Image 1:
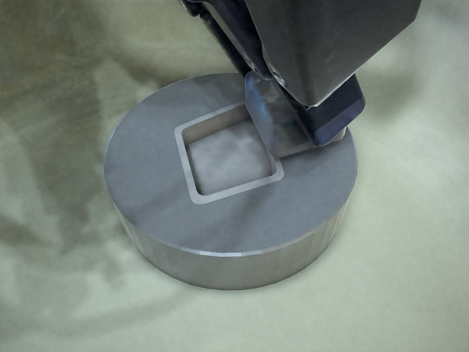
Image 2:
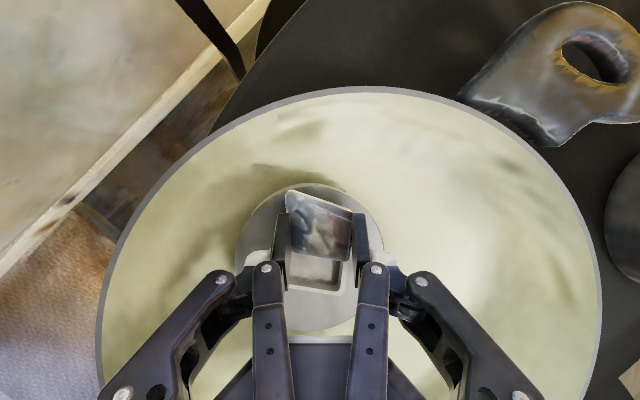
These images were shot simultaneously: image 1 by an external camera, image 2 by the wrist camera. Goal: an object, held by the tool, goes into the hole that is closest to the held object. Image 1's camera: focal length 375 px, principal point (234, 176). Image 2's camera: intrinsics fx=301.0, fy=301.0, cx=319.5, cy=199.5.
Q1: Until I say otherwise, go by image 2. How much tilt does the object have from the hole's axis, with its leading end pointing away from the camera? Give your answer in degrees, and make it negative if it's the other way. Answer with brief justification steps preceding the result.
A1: Leading end at (317, 222)
10 mm back along its center line: (317, 225)
If it were straight, that would be at (318, 226)
The difference has a component of 0.4 px towards the camera
At about 1.67 px/mm, that's 0.4 / 1.67 = 0.2 mm
Its rear end leans asin(0.2 / 10) = 1° that way, so its leading end points away from the camera
Final answer: 1
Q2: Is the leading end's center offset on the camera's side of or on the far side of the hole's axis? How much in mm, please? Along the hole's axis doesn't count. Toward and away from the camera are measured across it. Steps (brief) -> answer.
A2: Image 2: leading end at (317, 222), hole at (311, 261)
Image 1: leading end at (294, 116), hole at (230, 143)
Let g be the gap along the axis, d the offset away from image 2's camera, and s the offset to the right in image 2
s ≈ 9.7 mm
In image 2 it looks -22.5 mm out along the axis: 0.34 g + 0.94 d - 0.07 s = -22.5
In image 1 it looks 9.9 mm out along the axis: 0.71 g - 0.45 d - 0.54 s = 9.9
Solving: g = 5.4 mm, d = -25.2 mm
Final answer: 25.2 mm to the camera's side
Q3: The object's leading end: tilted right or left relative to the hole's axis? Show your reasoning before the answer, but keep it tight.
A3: Leading end at (317, 222)
10 mm back along its center line: (317, 225)
If it were straight, that would be at (318, 226)
The difference has a component of 0.9 px left
At about 1.71 px/mm, that's 0.9 / 1.71 = 0.5 mm
Its rear end leans asin(0.5 / 10) = 3° that way, so its leading end points right
Final answer: right
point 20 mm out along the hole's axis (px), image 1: (229, 102)
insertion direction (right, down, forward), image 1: [0.02, 0.65, 0.76]
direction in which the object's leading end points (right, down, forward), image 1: [0.04, 0.69, 0.72]
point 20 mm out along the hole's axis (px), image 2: (313, 273)
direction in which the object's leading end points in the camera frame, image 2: [-0.03, -0.13, 0.99]
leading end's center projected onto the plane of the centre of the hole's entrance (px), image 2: (316, 220)
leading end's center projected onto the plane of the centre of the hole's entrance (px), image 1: (293, 126)
